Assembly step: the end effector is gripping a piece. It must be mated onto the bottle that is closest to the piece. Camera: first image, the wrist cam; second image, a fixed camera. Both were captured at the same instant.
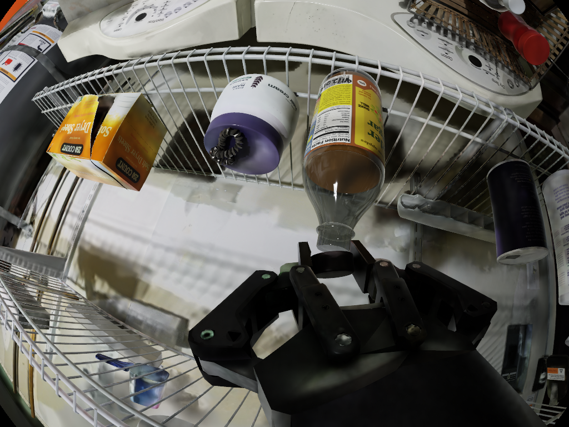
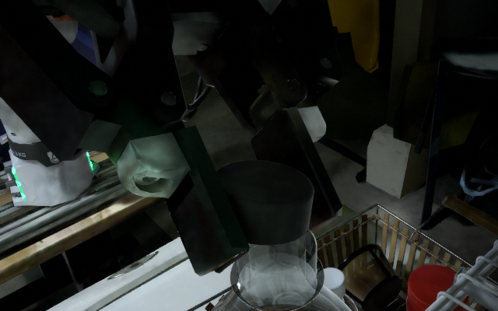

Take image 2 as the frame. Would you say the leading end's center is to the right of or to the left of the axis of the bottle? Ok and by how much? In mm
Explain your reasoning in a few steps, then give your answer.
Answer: Leading end at (258, 217), bottle at (274, 242)
Gap along the axis ≈ 6.5 mm
Pushed straight on, it lands at (260, 233)
Its miss has a component of 13.8 px to the left
Scale that way ≈ 3.31 px/mm
Offset = 13.8 / 3.31 = 4.2 mm
=> Left, 4.2 mm
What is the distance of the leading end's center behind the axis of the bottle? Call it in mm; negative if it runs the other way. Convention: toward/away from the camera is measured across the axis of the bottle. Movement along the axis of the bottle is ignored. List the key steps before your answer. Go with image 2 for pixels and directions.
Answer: Image 2: leading end at (258, 217), bottle at (274, 242)
Image 1: leading end at (331, 256), bottle at (332, 250)
Let g be the gap along the axis, d the offset away from image 2's camera, and s the offset to the right in image 2
s ≈ -4.2 mm
In image 2 it looks 7.5 mm out along the axis: 0.73 g + 0.69 d + 0.01 s = 7.5
In image 1 it looks 4.6 mm out along the axis: 0.96 g - 0.2 d + 0.2 s = 4.6
Solving: g = 6.5 mm, d = 4.0 mm
=> 4.0
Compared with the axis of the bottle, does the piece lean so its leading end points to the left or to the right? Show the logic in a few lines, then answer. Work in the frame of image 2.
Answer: Leading end at (258, 217)
10 mm back along its center line: (262, 188)
If it were straight, that would be at (256, 191)
The difference has a component of 6.3 px to the right
At about 3.45 px/mm, that's 6.3 / 3.45 = 1.8 mm
Its tail end leans asin(1.8 / 10) = 10° that way, so its leading end points to the left
=> Left
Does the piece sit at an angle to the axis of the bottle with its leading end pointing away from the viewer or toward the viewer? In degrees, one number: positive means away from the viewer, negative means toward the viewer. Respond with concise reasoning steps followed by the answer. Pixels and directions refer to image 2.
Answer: Leading end at (258, 217)
10 mm back along its center line: (262, 188)
If it were straight, that would be at (256, 191)
The difference has a component of 3.7 px away from the viewer
At about 2.11 px/mm, that's 3.7 / 2.11 = 1.8 mm
Its tail end leans asin(1.8 / 10) = 10° that way, so its leading end points toward the viewer
=> -10
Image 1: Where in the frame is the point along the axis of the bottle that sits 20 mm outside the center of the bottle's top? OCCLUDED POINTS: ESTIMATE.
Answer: (327, 277)
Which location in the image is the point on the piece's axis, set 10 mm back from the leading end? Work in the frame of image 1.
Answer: (332, 271)
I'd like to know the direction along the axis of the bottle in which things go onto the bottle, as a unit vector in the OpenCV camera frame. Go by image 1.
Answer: [0.23, -0.89, 0.38]
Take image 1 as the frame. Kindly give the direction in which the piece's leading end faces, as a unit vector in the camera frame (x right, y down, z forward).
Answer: [-0.02, -0.91, 0.42]
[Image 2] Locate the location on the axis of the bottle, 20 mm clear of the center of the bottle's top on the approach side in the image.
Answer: (270, 189)
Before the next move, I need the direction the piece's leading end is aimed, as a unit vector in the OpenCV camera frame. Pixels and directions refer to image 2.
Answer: [-0.10, 0.91, 0.40]
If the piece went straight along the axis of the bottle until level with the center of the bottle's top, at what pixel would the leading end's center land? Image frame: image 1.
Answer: (332, 247)
